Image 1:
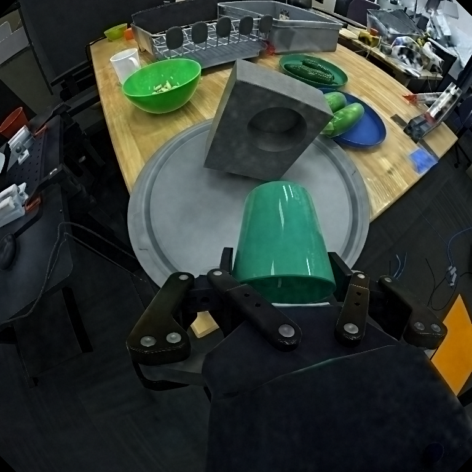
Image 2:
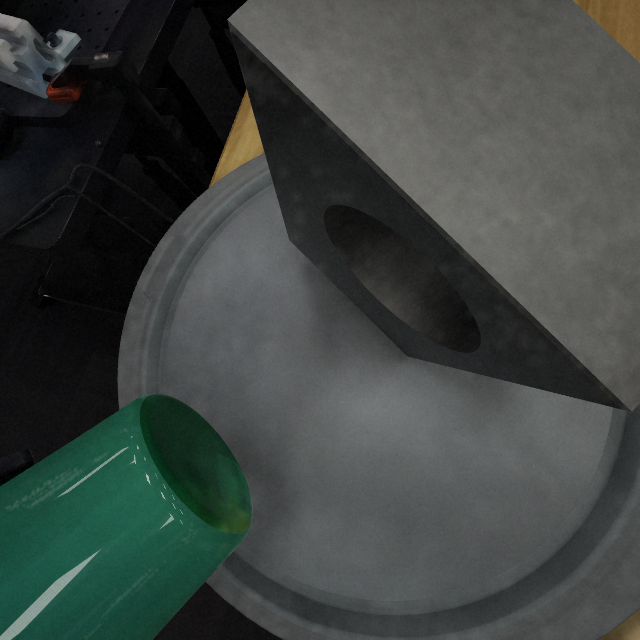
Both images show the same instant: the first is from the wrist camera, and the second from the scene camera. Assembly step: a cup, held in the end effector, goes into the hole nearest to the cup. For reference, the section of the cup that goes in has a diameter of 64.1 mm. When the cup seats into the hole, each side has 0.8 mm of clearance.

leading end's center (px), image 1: (279, 201)
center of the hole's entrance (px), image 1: (277, 131)
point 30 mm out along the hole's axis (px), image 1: (280, 150)
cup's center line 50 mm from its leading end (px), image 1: (281, 254)
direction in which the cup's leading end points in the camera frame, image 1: [0.07, -0.87, 0.49]
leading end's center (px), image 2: (205, 454)
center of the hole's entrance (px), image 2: (392, 283)
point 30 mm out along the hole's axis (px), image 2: (330, 347)
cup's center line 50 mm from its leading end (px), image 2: (78, 560)
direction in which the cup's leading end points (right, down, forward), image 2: [0.77, -0.62, 0.14]
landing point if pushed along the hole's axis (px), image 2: (379, 278)
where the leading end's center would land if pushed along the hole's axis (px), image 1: (270, 133)
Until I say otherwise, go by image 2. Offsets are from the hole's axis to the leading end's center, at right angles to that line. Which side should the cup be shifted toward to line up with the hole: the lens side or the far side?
the lens side
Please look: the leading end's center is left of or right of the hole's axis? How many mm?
left, 4.7 mm
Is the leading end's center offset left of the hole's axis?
yes
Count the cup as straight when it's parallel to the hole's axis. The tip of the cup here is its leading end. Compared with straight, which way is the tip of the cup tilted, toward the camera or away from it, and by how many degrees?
Away from the camera, 6°
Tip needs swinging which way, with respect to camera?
Toward the camera.
